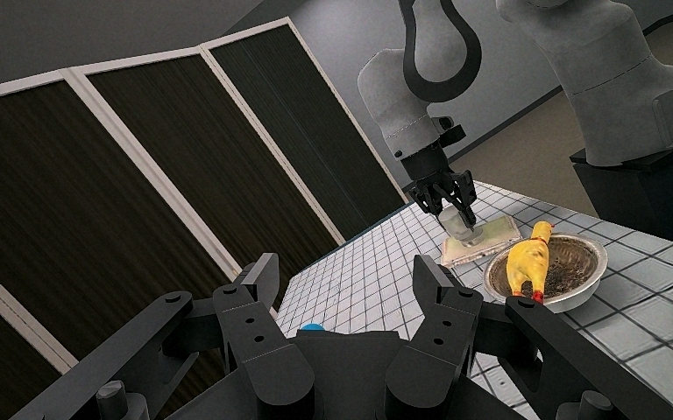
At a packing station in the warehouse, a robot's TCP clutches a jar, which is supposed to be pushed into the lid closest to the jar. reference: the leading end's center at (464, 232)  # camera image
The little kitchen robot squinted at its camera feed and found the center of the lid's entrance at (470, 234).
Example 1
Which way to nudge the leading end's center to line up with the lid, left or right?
right
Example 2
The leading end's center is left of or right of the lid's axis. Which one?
left
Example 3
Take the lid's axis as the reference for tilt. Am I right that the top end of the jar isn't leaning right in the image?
Yes
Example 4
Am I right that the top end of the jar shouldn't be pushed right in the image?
No
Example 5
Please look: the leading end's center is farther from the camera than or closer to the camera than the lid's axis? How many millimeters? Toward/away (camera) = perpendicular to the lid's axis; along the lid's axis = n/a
Hard to tell from this view: somewhere between 2 mm closer and 15 mm farther. I'd look again from closer, or from another side.
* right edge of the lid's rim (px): (481, 229)
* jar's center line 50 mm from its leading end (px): (450, 213)
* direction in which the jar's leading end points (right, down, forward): [0.62, 0.76, 0.20]
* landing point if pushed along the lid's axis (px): (465, 234)
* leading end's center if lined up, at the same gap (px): (469, 232)
